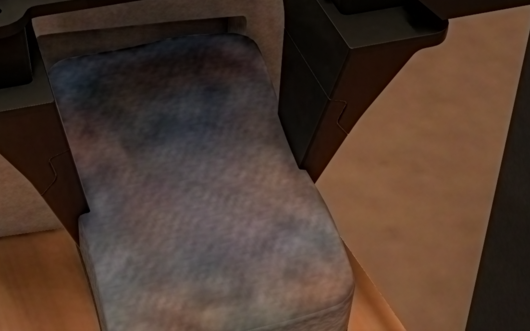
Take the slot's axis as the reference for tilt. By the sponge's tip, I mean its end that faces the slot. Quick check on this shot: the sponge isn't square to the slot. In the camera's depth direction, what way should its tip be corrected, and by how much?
Away from the camera, 12°
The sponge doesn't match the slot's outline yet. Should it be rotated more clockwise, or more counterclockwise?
It should be rotated more clockwise.
